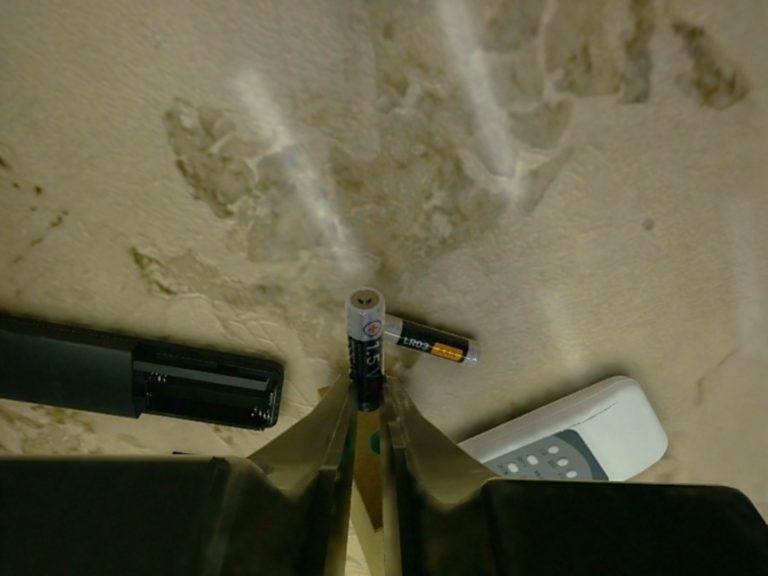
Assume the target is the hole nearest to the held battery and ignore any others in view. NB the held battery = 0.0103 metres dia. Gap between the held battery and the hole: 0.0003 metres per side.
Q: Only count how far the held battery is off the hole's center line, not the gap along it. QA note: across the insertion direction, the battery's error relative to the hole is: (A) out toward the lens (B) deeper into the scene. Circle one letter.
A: A
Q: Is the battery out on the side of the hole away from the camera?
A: No
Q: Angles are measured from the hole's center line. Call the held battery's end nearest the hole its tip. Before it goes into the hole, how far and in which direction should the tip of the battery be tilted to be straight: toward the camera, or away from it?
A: 9° toward the camera
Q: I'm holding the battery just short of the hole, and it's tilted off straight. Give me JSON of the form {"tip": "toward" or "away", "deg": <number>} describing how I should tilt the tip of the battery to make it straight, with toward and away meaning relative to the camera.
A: {"tip": "toward", "deg": 9}
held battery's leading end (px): (367, 399)
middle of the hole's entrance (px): (384, 442)
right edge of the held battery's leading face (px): (383, 399)
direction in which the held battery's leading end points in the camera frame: [-0.01, 0.76, 0.65]
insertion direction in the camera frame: [-0.01, 0.85, 0.53]
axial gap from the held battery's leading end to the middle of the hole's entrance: 23.0 mm
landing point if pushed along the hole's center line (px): (367, 447)
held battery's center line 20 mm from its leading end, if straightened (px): (366, 351)
